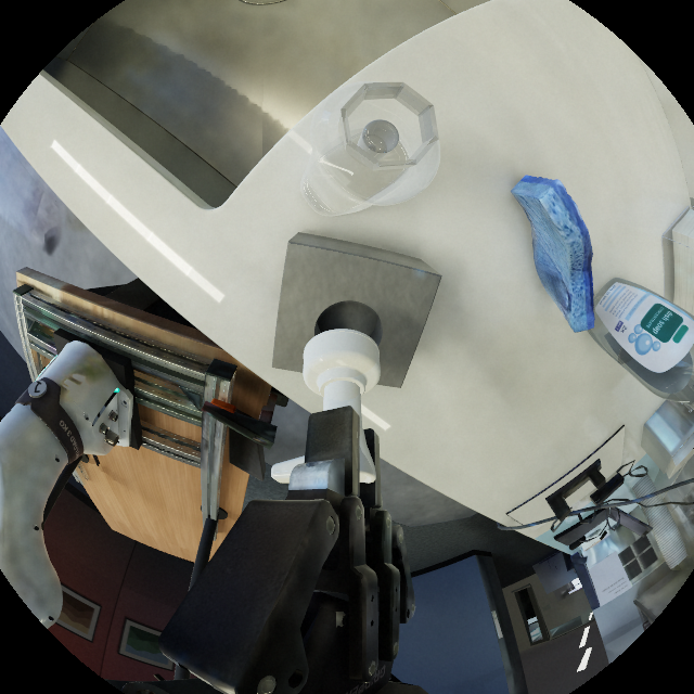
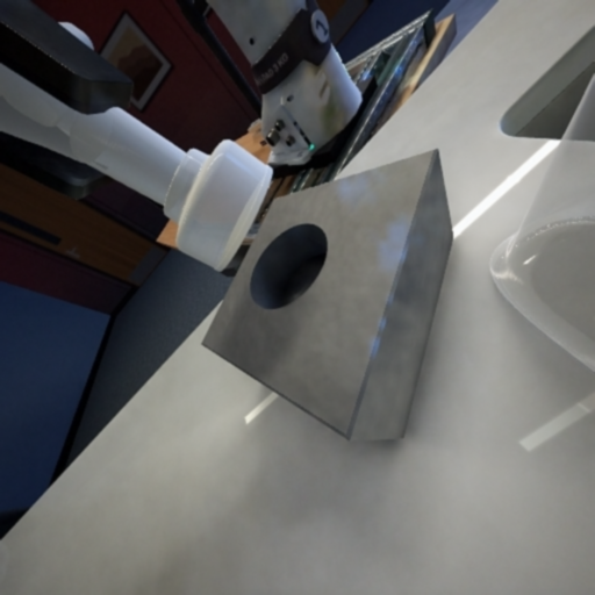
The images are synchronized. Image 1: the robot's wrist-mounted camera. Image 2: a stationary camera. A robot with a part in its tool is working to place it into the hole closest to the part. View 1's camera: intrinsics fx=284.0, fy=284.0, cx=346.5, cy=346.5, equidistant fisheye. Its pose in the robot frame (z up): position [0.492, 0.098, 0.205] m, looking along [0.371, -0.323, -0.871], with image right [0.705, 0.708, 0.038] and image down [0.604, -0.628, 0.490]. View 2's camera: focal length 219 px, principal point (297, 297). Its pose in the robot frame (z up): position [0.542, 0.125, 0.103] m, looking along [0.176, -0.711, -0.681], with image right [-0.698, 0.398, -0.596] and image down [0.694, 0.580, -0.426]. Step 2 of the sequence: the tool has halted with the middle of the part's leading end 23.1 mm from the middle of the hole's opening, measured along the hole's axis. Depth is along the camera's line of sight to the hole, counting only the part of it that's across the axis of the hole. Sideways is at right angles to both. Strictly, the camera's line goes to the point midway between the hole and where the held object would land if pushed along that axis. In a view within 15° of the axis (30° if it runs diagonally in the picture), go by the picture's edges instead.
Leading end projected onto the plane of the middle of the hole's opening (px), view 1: (340, 336)
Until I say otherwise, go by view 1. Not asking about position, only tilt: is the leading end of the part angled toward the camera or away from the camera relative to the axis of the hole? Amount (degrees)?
Toward, 18°
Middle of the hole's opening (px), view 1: (348, 333)
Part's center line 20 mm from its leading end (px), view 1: (342, 385)
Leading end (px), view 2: (243, 221)
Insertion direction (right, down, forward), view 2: [0.60, 0.43, 0.68]
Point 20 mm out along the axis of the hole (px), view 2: (250, 235)
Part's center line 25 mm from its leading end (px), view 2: (173, 179)
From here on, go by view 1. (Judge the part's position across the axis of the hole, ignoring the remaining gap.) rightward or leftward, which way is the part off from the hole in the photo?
leftward
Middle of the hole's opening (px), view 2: (284, 264)
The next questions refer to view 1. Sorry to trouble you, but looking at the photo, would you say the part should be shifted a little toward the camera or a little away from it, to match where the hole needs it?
toward
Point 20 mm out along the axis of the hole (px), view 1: (350, 349)
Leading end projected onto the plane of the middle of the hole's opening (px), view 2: (282, 255)
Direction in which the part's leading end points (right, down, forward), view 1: [-0.03, -0.73, 0.68]
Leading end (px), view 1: (341, 356)
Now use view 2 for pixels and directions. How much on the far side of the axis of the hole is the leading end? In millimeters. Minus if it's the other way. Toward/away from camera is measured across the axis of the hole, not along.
5.1
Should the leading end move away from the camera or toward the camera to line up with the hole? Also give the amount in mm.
Toward, 5.1 mm
